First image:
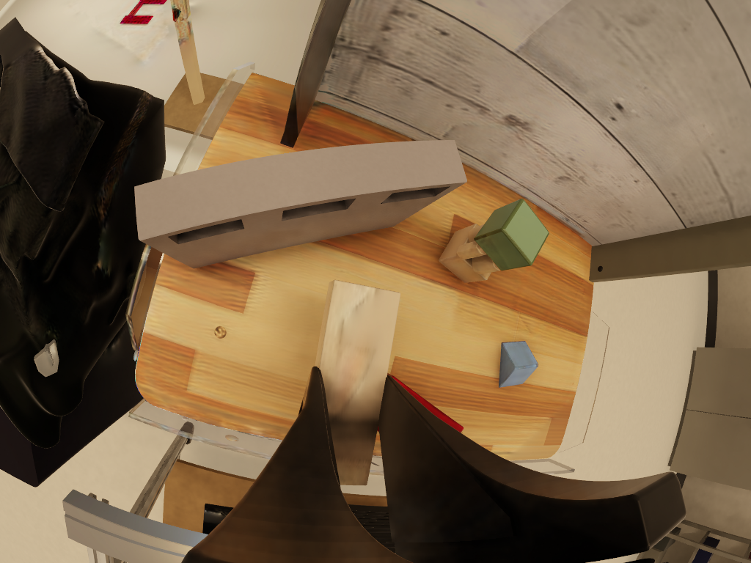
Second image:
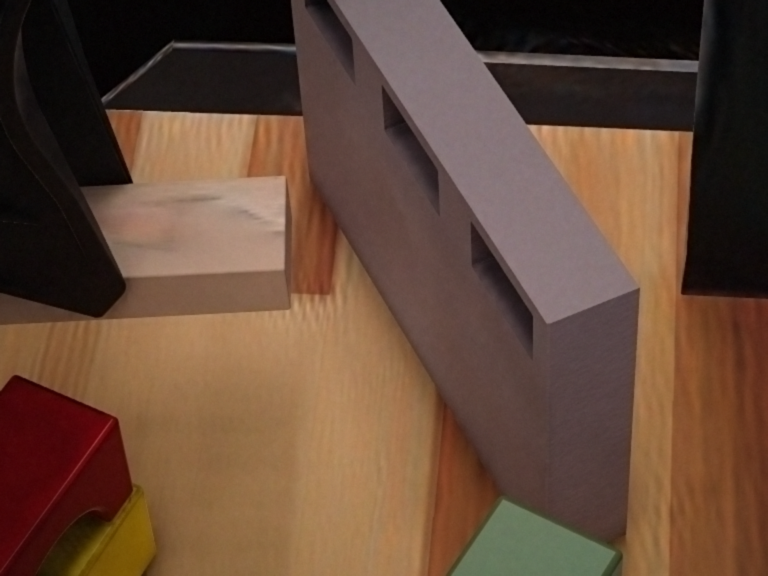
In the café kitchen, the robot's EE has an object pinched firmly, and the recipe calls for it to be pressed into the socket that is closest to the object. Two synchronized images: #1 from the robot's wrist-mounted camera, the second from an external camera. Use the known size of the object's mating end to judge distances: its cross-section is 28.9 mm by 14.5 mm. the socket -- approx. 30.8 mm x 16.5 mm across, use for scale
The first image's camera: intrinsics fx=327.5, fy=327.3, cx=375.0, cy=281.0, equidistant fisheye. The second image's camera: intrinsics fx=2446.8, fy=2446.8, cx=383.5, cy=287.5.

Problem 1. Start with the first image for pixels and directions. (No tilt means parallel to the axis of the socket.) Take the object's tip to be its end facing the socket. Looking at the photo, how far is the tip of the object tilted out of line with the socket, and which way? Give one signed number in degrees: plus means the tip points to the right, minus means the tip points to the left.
23.4°

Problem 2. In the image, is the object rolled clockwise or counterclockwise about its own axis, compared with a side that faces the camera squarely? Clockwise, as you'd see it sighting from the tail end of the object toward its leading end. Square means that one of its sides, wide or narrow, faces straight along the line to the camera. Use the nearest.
clockwise

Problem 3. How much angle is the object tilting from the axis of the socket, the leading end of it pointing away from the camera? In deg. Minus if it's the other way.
5.4

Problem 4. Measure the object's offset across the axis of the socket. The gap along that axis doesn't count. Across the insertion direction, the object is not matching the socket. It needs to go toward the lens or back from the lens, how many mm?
Toward the lens, 3.6 mm.

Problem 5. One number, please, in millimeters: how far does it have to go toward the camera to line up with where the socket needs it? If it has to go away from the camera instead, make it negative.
+3.6 mm

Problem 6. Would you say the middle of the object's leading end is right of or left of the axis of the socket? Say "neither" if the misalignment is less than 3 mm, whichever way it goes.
right
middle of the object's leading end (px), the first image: [364, 286]
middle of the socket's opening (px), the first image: [317, 209]
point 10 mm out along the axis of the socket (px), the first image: [322, 231]
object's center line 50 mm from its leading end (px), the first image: [345, 400]
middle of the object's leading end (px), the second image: [288, 242]
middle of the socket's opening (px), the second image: [410, 150]
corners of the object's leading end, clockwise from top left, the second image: [286, 174], [292, 216], [291, 310], [285, 268]
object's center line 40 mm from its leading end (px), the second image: [114, 251]
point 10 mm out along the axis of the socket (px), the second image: [371, 164]
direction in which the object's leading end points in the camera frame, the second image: [1.00, -0.05, -0.04]
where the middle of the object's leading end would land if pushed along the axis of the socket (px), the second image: [433, 187]
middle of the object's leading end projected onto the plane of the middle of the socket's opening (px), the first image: [344, 205]
